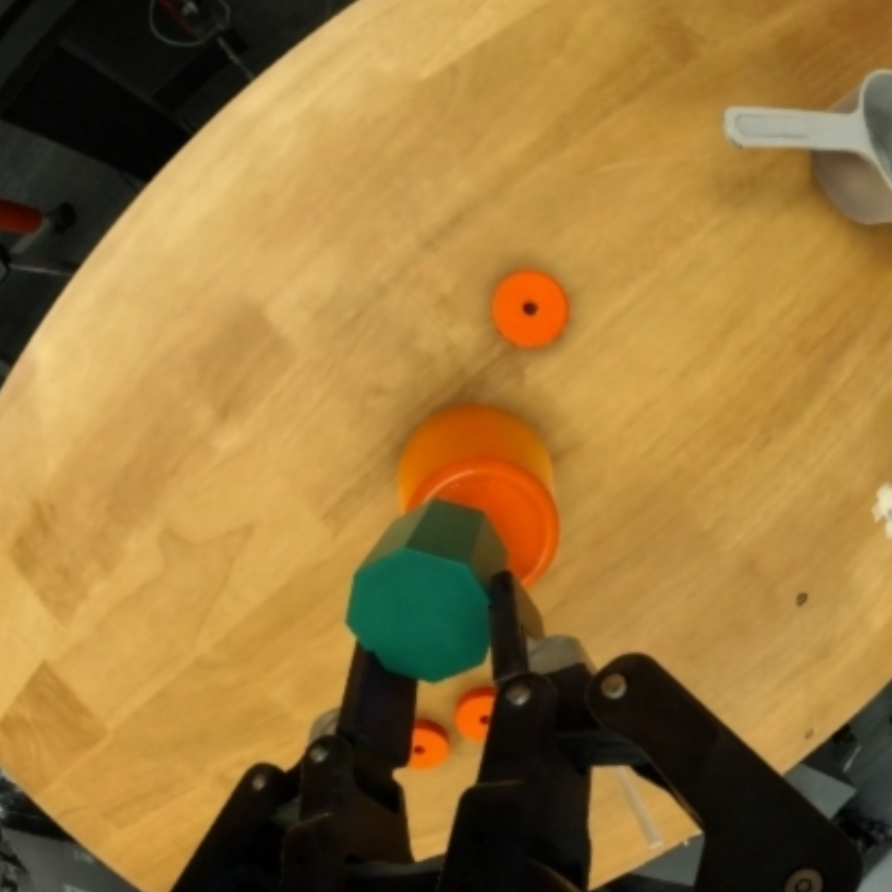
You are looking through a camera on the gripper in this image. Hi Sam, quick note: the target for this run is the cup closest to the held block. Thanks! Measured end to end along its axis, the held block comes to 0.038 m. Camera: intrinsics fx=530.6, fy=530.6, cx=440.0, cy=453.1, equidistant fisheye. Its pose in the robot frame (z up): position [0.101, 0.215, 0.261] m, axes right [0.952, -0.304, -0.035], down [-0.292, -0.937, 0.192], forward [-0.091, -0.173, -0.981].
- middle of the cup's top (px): (482, 538)
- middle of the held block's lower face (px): (445, 557)
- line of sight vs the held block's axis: 27°
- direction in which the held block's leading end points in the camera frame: [0.17, -0.23, 0.96]
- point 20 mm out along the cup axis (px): (484, 560)
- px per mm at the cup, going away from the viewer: 2.6
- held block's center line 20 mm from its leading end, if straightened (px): (443, 585)
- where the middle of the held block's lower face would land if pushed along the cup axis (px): (447, 533)
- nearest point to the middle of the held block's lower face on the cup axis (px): (484, 564)
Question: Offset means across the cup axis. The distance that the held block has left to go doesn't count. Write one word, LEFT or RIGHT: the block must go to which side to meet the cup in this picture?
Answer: RIGHT
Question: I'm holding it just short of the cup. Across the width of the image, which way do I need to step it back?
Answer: To the right.
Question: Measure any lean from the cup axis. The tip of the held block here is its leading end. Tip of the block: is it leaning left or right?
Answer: Right.
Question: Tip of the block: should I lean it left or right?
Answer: Left.
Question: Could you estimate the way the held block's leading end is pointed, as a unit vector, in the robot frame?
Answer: [0.15, 0.00, -0.99]
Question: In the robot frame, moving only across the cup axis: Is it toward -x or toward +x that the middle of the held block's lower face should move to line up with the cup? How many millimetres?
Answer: 11 mm +x
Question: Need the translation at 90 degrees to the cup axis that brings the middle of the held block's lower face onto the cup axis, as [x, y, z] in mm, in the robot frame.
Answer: [11.1, -5.7, 0.0]
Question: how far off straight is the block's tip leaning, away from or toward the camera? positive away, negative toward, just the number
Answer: -2°
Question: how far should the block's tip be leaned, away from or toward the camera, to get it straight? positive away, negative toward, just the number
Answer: +2°
